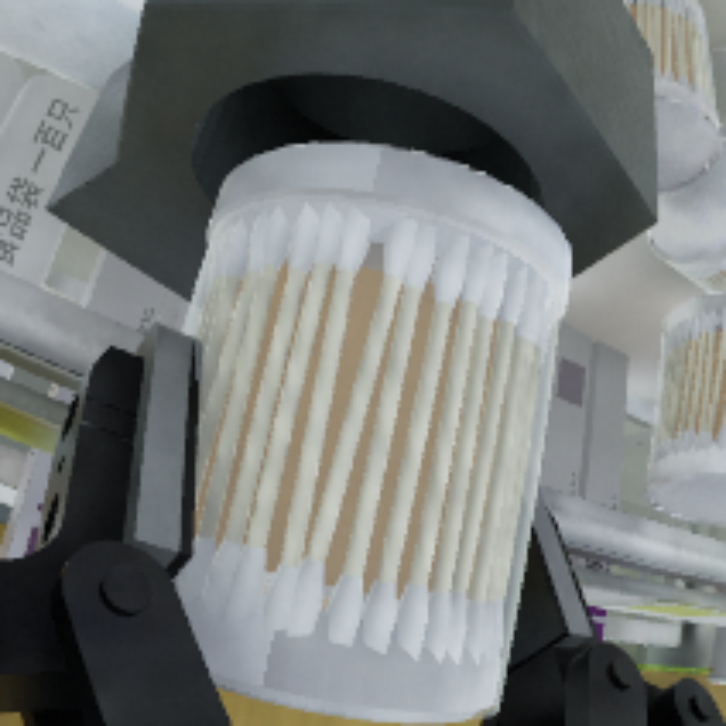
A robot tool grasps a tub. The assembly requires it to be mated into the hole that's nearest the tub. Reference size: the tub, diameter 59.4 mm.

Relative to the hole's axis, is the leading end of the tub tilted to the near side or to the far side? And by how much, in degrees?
Near side, 5°
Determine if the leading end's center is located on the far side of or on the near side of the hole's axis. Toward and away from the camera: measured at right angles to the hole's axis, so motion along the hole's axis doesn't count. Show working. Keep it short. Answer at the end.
Leading end at [393, 240], hole at [362, 198]
Gap along the axis ≈ 5.1 mm
Pushed straight in, it lands at [398, 215]
Its miss has a component of 8.2 px to the far side
Scale that way ≈ 3.16 px/mm
Offset = 8.2 / 3.16 = 2.6 mm
So: Far side
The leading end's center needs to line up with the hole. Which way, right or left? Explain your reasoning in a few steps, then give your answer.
Leading end at [393, 240], hole at [362, 198]
Gap along the axis ≈ 5.1 mm
Pushed straight in, it lands at [398, 215]
Its miss has a component of 38.5 px right
Scale that way ≈ 5.92 px/mm
Offset = 38.5 / 5.92 = 6.5 mm
So: Left
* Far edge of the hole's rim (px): [348, 278]
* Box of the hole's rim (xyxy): [190, 74, 542, 285]
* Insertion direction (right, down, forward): [0.18, -0.85, 0.49]
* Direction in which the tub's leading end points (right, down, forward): [0.19, -0.88, 0.42]
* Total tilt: 5°
